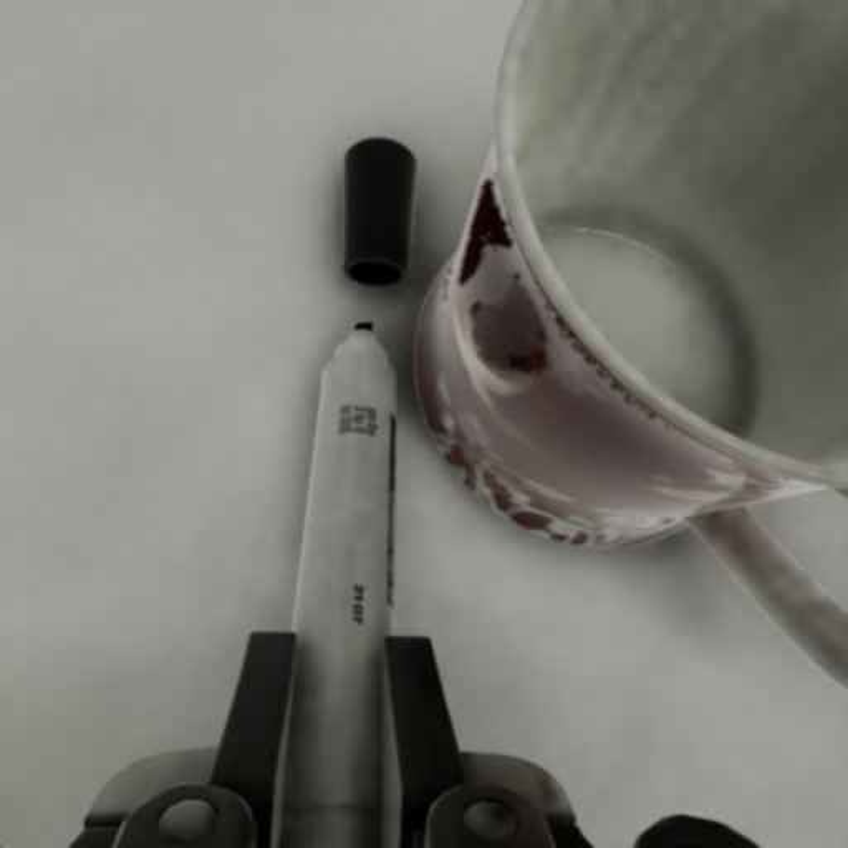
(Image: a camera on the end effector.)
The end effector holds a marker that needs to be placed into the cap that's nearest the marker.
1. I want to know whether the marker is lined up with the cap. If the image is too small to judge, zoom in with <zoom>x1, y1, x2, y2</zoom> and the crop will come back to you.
<zoom>260, 240, 480, 460</zoom>
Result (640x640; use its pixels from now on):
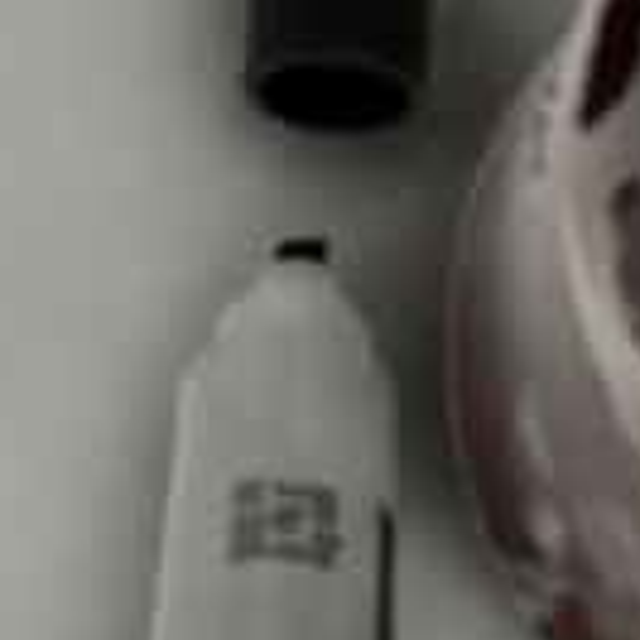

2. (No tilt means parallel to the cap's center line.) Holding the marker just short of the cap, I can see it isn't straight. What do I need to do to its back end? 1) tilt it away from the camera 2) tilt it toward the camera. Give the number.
1

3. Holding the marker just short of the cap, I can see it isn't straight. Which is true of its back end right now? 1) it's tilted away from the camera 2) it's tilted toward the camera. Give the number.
2

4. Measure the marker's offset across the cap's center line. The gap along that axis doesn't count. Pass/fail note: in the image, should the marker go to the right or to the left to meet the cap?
To the right

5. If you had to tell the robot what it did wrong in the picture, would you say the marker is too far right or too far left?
I'd say it's too far left.
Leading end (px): (306, 245)
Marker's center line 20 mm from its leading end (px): (296, 409)
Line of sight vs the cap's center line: 63°
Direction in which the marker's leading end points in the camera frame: [-0.02, -0.73, 0.68]
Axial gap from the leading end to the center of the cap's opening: 14 mm
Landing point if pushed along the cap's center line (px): (315, 94)
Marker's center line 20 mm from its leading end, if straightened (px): (292, 473)
